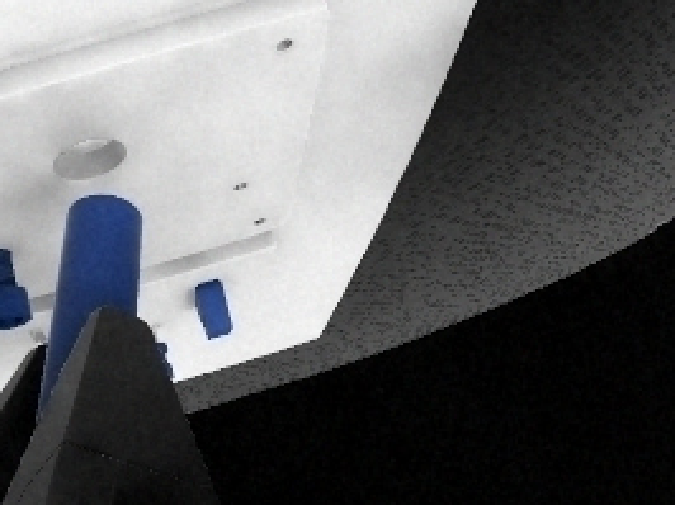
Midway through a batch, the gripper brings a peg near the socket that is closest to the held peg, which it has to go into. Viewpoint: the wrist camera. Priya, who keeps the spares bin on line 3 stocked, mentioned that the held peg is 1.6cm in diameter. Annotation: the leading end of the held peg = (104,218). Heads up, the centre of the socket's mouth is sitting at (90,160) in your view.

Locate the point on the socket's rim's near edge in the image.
(84,141)
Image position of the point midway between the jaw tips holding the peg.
(87,330)
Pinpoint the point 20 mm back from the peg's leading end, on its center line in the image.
(96,296)
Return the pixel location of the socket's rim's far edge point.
(94,177)
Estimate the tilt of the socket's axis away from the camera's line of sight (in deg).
61°
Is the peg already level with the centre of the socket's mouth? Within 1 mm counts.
No
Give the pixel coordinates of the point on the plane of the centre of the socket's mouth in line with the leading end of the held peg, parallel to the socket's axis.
(85,148)
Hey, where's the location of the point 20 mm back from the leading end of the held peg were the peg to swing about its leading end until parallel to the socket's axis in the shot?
(128,305)
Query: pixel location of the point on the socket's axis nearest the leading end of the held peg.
(108,229)
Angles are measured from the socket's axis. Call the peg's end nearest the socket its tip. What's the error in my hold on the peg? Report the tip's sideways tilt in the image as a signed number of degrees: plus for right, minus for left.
16°
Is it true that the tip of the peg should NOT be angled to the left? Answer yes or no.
no
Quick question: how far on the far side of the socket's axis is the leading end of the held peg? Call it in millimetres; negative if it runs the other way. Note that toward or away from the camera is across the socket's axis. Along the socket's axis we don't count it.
-6.1
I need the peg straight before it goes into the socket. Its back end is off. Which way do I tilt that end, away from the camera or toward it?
Away from the camera.
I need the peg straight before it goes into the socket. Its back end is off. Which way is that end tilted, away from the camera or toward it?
Toward the camera.
